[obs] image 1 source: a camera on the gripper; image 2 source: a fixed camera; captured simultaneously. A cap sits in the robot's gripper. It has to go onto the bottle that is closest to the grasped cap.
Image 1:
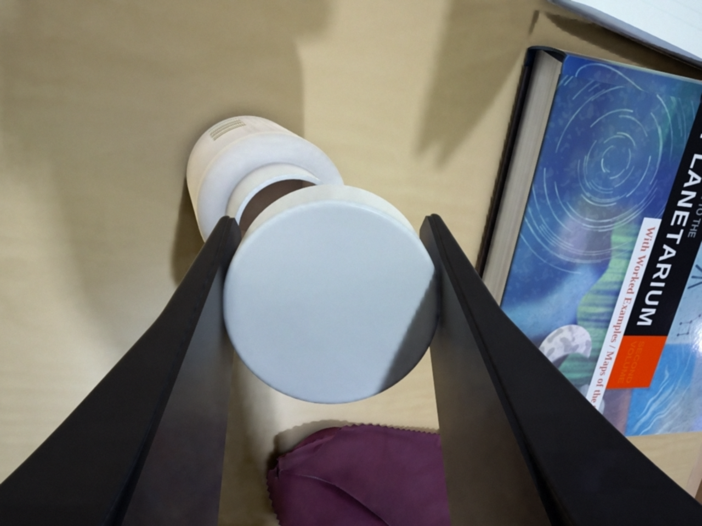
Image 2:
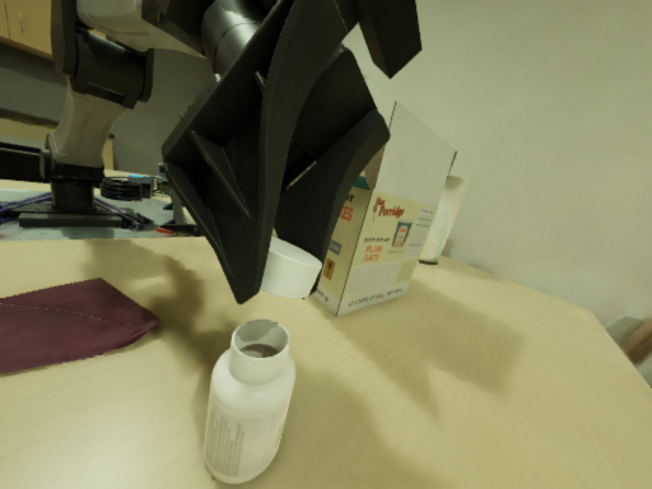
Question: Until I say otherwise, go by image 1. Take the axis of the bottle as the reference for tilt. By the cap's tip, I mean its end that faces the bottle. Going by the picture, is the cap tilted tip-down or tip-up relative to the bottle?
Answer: tip-down

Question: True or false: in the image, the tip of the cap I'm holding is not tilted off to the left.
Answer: True

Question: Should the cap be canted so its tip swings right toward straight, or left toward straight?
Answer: Left
